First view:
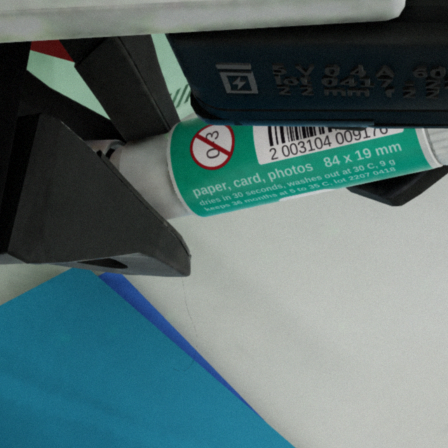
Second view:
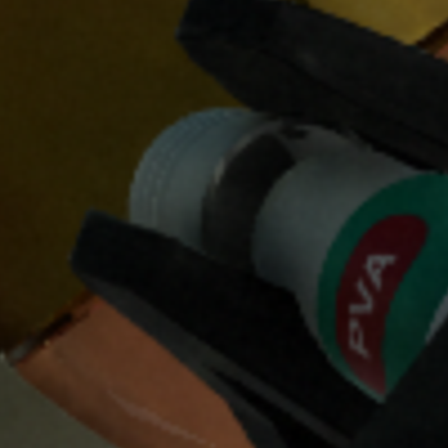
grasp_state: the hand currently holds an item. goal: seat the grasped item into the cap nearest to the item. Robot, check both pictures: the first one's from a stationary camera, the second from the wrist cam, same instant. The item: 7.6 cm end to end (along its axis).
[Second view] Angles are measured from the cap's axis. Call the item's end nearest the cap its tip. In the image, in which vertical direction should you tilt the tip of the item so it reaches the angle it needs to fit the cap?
Down
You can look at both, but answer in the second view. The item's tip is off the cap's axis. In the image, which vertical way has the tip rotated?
Up
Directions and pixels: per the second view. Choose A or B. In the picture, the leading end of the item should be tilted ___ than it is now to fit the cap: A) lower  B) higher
A
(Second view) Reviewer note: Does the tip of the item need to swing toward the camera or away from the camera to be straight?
The tip needs to swing 7.4° away from the camera.
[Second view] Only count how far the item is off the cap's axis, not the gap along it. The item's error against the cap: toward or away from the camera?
Away
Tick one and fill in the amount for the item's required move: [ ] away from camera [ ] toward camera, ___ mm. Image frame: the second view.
Toward camera, 1.6 mm
